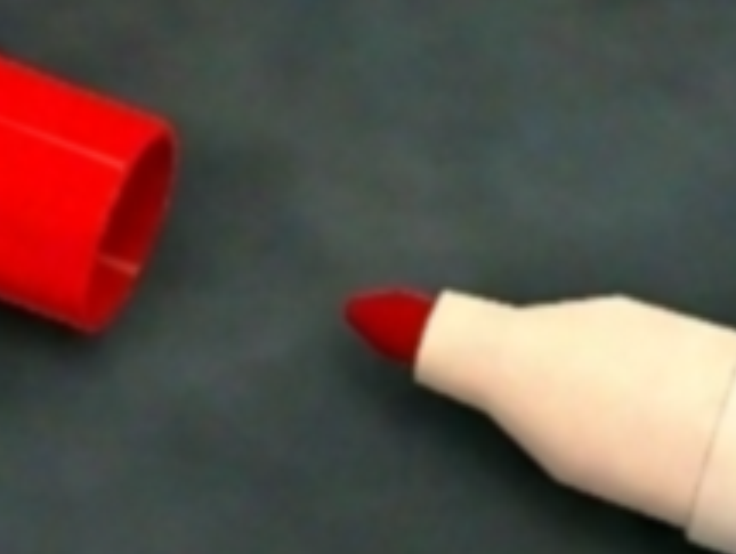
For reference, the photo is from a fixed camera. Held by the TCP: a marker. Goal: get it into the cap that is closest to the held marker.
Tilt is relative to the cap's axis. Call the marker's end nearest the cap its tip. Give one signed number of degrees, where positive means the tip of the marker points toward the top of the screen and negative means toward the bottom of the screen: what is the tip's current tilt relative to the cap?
-2
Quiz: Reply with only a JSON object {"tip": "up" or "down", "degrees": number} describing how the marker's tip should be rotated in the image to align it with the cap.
{"tip": "up", "degrees": 2}
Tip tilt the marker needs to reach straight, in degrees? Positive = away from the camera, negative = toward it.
-4°
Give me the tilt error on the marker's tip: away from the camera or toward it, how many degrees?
Away from the camera, 4°
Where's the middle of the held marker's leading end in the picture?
(349, 308)
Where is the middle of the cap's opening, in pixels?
(131, 228)
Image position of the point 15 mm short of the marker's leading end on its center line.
(559, 379)
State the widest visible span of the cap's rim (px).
195
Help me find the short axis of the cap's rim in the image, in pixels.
48
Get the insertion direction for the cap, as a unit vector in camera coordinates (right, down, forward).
[-0.93, -0.34, 0.17]
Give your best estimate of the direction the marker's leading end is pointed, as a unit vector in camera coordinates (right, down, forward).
[-0.93, -0.29, 0.23]
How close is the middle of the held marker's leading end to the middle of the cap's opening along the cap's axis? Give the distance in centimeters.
1.6 cm
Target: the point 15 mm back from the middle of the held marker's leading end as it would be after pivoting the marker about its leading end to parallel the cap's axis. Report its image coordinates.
(557, 387)
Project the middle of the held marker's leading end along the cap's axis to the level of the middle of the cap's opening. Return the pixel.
(132, 226)
